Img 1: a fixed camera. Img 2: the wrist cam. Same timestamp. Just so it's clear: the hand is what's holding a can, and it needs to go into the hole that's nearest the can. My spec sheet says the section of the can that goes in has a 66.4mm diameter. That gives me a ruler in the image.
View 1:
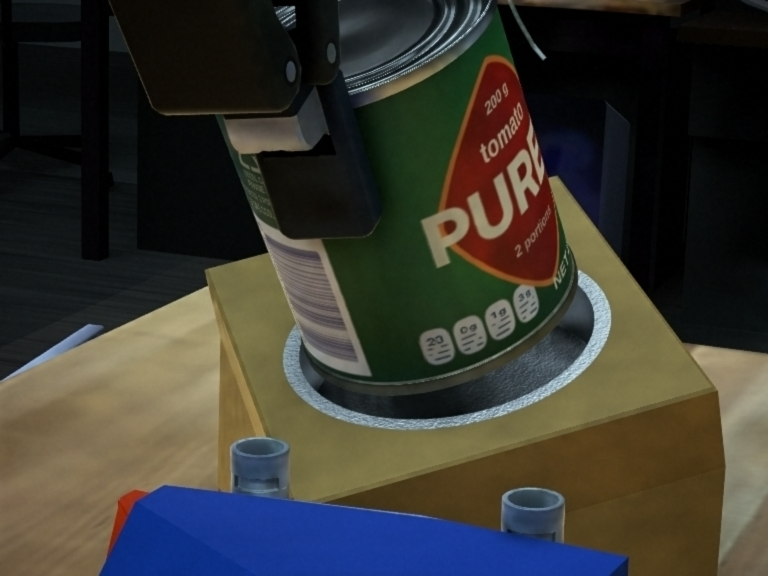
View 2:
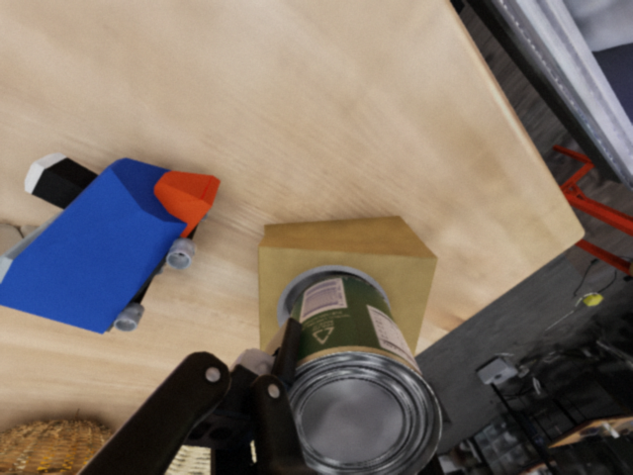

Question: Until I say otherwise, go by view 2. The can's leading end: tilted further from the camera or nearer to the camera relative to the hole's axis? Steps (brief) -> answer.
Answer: If it were straight, the can would be seen about 38° from end-on
It's seen about 31° from end-on
Its tail end leans 38 - 31 = 7° nearer to the camera, so its leading end points further from the camera
Answer: Further
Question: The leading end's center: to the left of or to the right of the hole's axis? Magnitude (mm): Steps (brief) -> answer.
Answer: Leading end at (339, 321), hole at (333, 316)
Gap along the axis ≈ 4.6 mm
Pushed straight in, it lands at (339, 317)
Its miss has a component of 6.3 px to the right
Scale that way ≈ 1.48 px/mm
Offset = 6.3 / 1.48 = 4.3 mm
Answer: 4.3 mm right
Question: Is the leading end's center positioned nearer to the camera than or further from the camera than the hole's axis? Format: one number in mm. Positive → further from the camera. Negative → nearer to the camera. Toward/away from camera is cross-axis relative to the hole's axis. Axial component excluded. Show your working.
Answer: View 2: leading end at (339, 321), hole at (333, 316)
View 1: leading end at (439, 306), hole at (445, 333)
Let g be the gap along the axis, d the offset away from view 2's camera, and s the offset to the right in view 2
s ≈ 4.3 mm
In view 2 it looks 3.6 mm out along the axis: 0.6 g + 0.8 d - 0.02 s = 3.6
In view 1 it looks 6.3 mm out along the axis: 0.85 g + 0.16 d + 0.5 s = 6.3
Solving: g = 4.7 mm, d = 1.1 mm
Answer: 1.1
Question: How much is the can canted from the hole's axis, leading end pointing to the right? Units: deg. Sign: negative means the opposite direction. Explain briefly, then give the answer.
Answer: Leading end at (339, 321)
50 mm back along its center line: (346, 378)
If it were straight, that would be at (345, 389)
The difference has a component of 1.4 px to the right
At about 2.11 px/mm, that's 1.4 / 2.11 = 0.7 mm
Its tail end leans asin(0.7 / 50) = 1° that way, so its leading end points to the left
Answer: -1
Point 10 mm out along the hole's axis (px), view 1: (439, 296)
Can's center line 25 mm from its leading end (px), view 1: (409, 218)
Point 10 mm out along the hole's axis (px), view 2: (333, 326)
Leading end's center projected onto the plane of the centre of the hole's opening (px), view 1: (442, 323)
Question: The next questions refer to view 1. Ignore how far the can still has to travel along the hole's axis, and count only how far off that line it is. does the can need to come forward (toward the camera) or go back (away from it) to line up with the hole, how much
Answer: forward, 4.4 mm
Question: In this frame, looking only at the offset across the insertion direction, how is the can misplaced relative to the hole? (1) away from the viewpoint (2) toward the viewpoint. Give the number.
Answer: 1
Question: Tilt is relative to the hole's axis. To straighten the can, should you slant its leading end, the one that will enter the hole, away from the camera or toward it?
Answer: toward
